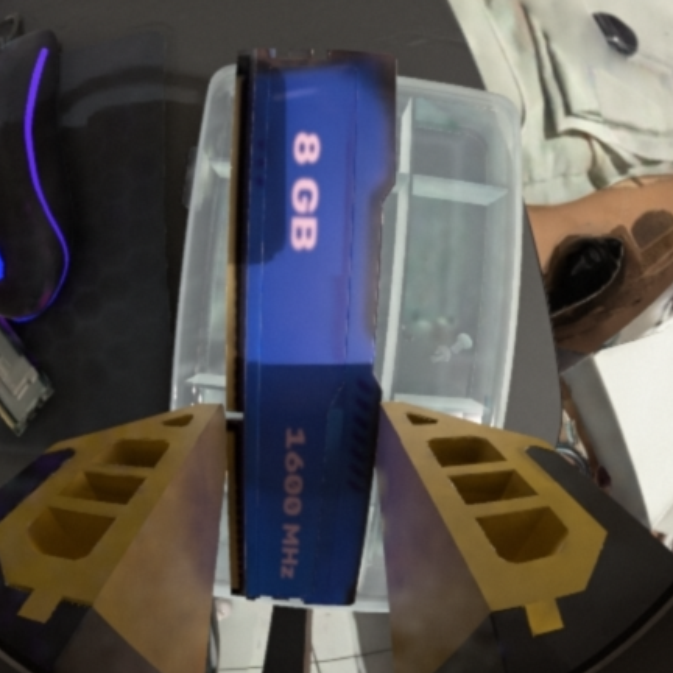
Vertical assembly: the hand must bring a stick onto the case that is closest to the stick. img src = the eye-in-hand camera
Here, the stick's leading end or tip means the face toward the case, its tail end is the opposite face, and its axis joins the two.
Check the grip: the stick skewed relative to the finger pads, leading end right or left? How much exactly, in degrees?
1 degree right

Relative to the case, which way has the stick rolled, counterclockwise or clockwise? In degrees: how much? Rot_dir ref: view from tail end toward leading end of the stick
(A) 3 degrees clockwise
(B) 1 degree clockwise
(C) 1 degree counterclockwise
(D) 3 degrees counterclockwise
D

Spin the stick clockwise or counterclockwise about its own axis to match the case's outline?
Clockwise

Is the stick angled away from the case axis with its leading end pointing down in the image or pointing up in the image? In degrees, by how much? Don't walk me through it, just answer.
9 degrees up

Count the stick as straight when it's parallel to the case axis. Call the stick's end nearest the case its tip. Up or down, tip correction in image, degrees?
Down 9°

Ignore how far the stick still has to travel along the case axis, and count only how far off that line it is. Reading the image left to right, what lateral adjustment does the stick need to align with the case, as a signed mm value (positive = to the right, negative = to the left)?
+8.3 mm

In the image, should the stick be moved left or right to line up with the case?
Right

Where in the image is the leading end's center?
(315, 362)

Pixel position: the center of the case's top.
(349, 354)

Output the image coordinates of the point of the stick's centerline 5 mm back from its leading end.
(315, 369)

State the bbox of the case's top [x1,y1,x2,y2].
[164, 61, 521, 613]

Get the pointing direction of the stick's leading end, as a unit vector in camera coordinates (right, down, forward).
[0.06, -0.14, 0.99]

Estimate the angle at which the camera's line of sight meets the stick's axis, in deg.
15

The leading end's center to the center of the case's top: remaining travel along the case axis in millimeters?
Can't tell exactly when looking along the axis: roughly 6 to 18 mm. A side view would settle it.

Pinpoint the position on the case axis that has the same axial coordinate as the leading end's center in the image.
(353, 360)

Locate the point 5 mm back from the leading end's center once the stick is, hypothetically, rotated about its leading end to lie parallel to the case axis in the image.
(315, 365)

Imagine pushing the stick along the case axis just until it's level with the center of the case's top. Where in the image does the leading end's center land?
(315, 356)
